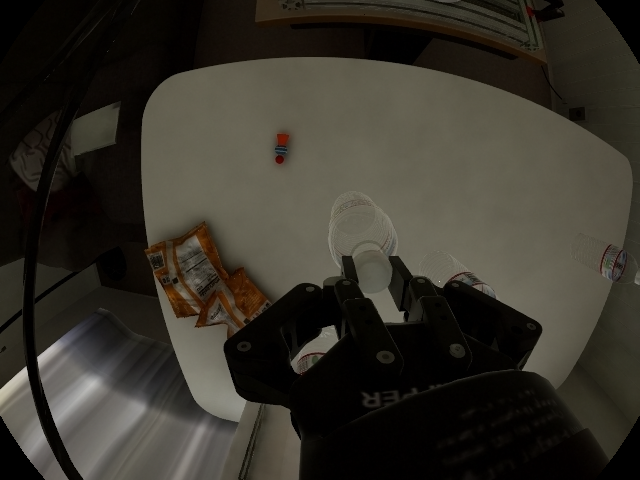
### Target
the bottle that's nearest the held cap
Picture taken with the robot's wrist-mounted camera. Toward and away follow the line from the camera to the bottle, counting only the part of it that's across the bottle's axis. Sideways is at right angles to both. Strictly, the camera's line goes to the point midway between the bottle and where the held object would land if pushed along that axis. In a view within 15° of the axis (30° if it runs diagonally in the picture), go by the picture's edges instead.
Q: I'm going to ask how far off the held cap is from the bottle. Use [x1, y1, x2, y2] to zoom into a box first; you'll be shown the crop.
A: [320, 210, 420, 310]
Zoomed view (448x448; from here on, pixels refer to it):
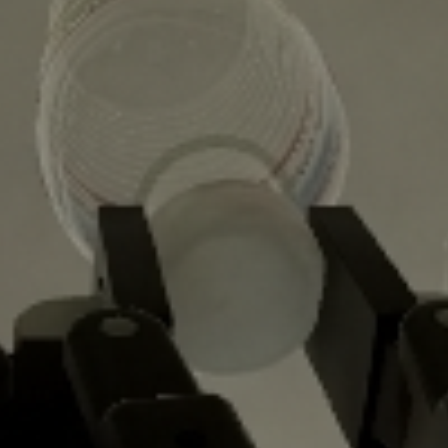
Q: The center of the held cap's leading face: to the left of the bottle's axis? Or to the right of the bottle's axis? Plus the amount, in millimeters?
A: left, 2 mm
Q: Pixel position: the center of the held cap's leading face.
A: (223, 264)
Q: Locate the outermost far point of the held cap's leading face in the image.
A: (250, 339)
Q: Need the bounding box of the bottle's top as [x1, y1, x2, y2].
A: [153, 171, 294, 303]
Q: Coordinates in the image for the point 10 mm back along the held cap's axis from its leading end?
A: (235, 295)
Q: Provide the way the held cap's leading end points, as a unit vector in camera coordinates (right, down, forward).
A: [0.01, -0.33, 0.94]
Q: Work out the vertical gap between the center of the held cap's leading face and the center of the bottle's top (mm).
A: 8 mm
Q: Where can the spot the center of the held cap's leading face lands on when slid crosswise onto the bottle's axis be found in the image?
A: (231, 257)
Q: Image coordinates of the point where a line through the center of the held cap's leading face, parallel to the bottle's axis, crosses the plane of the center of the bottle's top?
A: (216, 246)
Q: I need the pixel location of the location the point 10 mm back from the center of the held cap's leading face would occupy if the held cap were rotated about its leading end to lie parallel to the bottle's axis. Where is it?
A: (232, 291)
